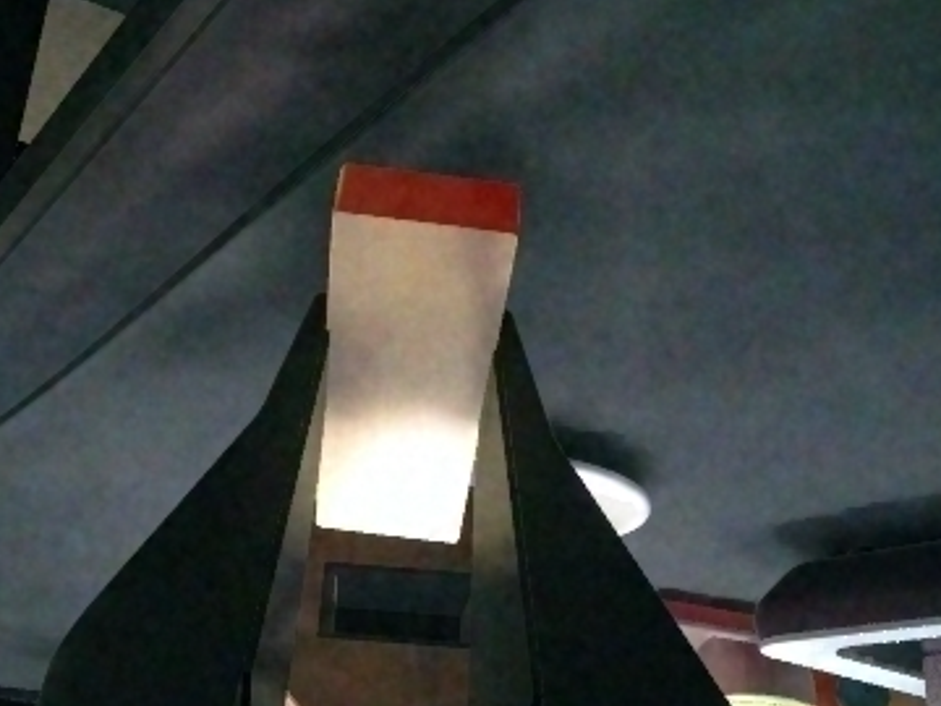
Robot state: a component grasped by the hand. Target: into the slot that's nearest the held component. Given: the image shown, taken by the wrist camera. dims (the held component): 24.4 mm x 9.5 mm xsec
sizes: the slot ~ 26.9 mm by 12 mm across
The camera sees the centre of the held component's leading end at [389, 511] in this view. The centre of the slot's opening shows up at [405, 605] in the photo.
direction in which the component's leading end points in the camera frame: [-0.10, 0.68, 0.72]
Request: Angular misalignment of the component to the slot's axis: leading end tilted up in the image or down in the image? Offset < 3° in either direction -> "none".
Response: down
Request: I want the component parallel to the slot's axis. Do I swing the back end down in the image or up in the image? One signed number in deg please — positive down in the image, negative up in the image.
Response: 18.2
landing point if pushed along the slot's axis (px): [383, 549]
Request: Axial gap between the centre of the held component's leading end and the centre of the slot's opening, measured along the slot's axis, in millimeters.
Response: Hard to tell from nearly end-on: probably 14 to 41 mm. A side view would help.
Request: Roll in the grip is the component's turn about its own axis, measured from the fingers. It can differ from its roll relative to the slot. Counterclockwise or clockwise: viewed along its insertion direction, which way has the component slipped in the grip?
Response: It has slipped clockwise in the grip.
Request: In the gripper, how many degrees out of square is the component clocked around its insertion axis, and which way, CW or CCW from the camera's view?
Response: 2.5° CW
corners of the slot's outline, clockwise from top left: [336, 567], [478, 579], [474, 643], [330, 632]
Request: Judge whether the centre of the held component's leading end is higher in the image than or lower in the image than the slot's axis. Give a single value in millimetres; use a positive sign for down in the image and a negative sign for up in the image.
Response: -10
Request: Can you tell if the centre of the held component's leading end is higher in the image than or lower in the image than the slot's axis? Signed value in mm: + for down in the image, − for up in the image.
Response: -10
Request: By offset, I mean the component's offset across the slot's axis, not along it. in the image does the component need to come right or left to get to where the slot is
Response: right
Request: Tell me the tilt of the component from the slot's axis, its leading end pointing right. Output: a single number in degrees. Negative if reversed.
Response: -1.4
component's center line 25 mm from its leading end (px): [400, 424]
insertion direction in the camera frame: [-0.09, 0.42, 0.90]
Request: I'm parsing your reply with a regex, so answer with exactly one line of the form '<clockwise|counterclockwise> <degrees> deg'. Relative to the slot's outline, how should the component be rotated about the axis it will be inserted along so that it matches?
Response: counterclockwise 2.4 deg
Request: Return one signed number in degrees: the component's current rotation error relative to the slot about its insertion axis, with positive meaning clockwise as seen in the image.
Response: 2.4
